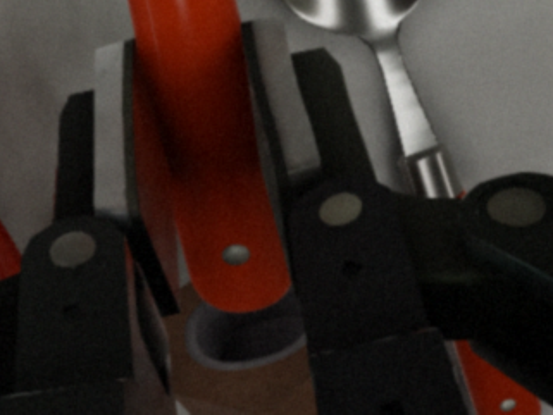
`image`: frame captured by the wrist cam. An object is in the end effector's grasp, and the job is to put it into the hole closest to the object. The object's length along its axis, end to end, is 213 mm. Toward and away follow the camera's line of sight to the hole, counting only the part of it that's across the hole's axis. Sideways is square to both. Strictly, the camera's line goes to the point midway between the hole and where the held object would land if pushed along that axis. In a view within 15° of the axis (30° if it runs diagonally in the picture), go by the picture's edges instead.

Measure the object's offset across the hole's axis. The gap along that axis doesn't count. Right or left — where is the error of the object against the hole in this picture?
Right
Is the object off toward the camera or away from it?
toward
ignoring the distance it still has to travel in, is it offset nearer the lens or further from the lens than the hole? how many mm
nearer the lens, 6.6 mm
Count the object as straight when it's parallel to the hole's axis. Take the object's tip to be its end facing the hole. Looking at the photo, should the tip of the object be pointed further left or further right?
It should be pointed further right.
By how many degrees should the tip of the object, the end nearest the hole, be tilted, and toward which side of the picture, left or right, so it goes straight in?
15° to the right
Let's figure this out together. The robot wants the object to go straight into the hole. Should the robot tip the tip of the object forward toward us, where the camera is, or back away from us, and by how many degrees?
Back away from us, 12 degrees.
